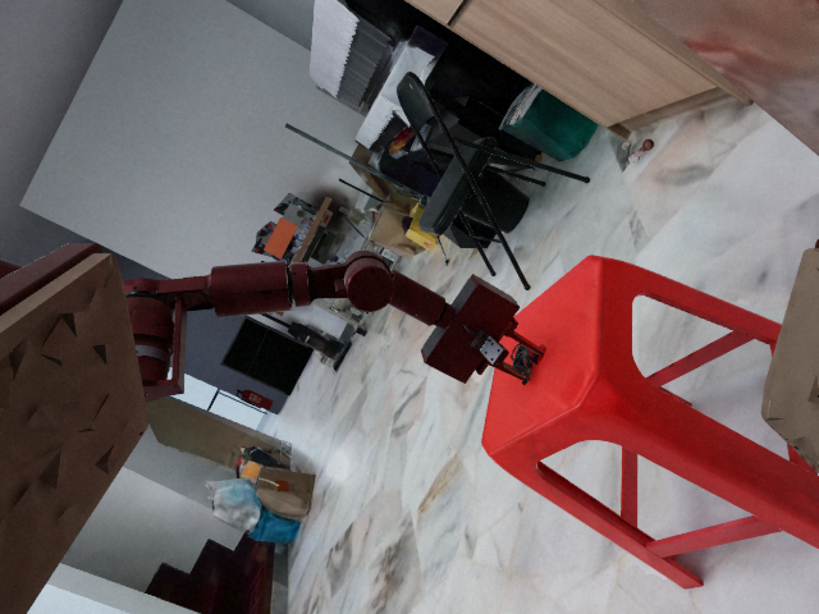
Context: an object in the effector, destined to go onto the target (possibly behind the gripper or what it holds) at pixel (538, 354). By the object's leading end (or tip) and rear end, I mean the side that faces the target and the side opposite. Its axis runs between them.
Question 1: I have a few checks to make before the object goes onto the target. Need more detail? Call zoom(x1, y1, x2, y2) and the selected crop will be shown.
zoom(330, 120, 750, 540)
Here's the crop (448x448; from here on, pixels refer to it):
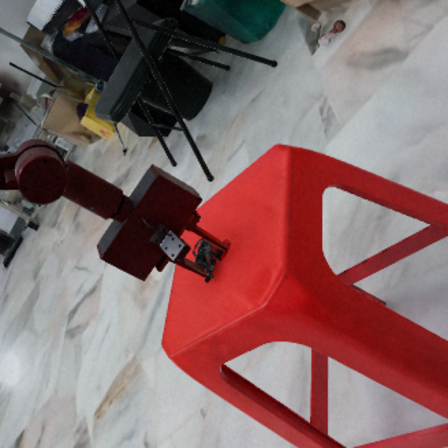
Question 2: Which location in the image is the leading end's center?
(209, 256)
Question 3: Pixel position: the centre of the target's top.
(222, 249)
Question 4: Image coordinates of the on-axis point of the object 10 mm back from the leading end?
(204, 253)
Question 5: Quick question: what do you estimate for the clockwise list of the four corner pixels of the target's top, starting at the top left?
(182, 219), (291, 130), (282, 295), (156, 364)
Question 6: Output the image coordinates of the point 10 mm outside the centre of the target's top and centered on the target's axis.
(216, 246)
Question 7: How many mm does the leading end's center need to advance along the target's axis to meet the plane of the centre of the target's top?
6.1 mm
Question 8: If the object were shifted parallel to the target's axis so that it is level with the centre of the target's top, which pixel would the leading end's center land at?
(213, 258)
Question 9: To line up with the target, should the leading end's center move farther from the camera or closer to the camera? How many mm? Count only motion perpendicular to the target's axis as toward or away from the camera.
Can't tell exactly from this view: probably between 23.0 mm closer and 4.0 mm closer. A closer look or another angle would help.
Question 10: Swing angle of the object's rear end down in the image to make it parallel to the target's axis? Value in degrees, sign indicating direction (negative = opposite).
2
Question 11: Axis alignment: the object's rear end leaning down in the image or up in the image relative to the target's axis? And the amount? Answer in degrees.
2° up
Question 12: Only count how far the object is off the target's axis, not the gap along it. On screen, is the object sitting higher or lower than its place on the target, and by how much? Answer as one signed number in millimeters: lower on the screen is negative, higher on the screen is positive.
-16.7 mm
